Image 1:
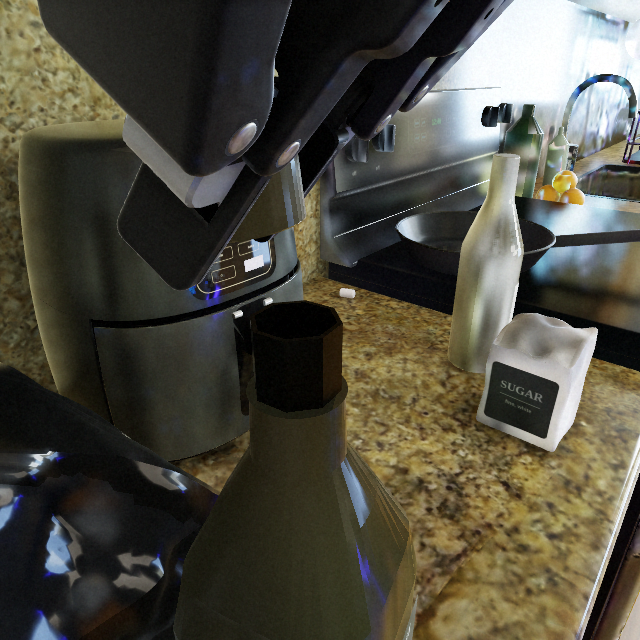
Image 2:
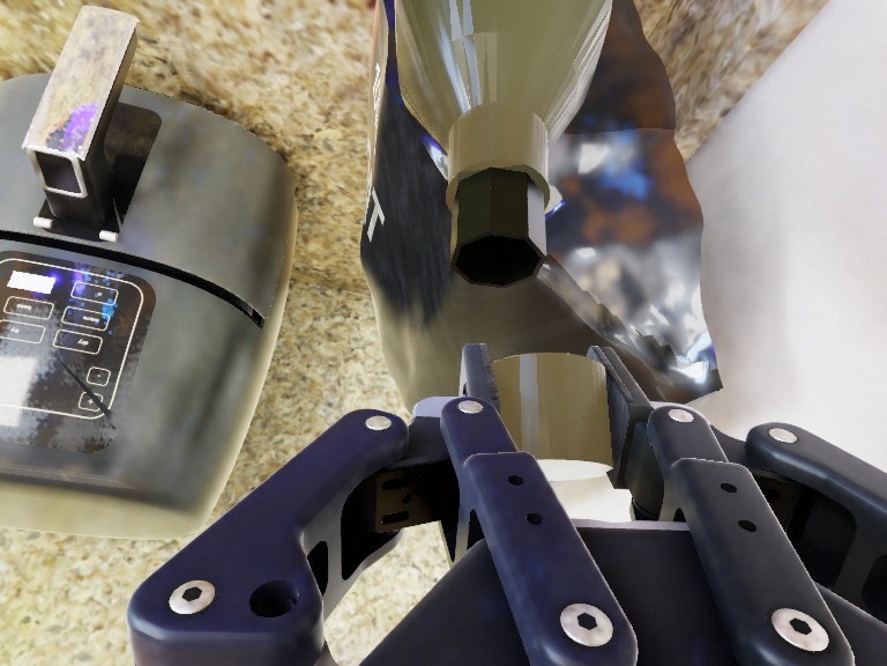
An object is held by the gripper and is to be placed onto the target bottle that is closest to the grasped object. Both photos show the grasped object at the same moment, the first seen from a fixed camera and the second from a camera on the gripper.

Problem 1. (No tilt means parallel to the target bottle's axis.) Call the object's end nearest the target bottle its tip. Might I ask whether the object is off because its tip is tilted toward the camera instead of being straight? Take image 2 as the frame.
Yes
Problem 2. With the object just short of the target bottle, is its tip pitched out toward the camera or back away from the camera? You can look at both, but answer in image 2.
Out toward the camera
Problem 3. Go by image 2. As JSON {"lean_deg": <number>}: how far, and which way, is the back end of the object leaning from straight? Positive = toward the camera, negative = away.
{"lean_deg": -7}
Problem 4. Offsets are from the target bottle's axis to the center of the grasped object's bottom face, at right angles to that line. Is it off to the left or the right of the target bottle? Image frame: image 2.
right
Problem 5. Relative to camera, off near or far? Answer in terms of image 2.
Far
